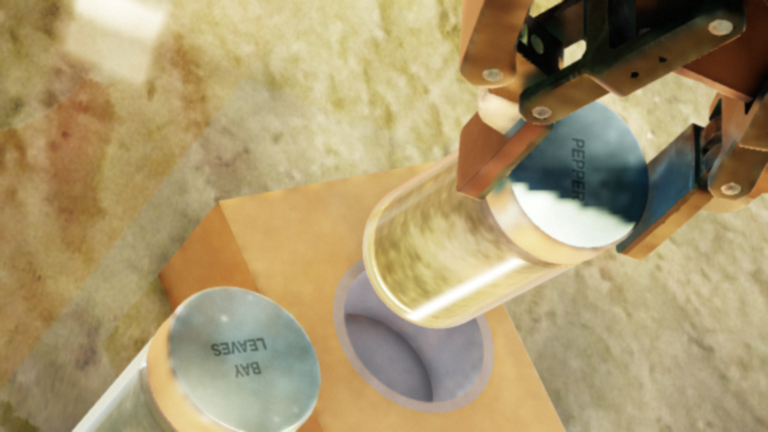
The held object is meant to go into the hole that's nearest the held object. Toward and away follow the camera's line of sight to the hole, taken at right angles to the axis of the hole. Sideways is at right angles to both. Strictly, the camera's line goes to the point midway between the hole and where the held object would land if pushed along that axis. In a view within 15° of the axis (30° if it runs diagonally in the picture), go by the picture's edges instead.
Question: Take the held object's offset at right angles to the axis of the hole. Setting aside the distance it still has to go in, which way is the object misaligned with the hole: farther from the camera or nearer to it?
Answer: Farther

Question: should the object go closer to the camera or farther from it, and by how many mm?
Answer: closer to the camera, 13 mm

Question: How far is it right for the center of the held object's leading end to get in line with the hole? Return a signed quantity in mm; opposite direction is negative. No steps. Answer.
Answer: 13

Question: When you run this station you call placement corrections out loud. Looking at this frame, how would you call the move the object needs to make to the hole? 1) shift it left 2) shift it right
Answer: 2

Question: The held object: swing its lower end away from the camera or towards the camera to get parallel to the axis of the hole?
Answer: towards

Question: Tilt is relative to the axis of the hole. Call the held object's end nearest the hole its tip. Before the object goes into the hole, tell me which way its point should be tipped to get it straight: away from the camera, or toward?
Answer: Toward
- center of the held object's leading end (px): (427, 257)
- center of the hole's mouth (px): (414, 331)
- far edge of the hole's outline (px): (455, 289)
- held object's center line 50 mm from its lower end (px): (505, 212)
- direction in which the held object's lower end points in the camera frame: [-0.42, 0.27, 0.87]
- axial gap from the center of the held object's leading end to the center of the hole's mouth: 12 mm
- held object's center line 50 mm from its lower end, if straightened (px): (510, 170)
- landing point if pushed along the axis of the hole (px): (407, 277)
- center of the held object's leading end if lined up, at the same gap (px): (434, 311)
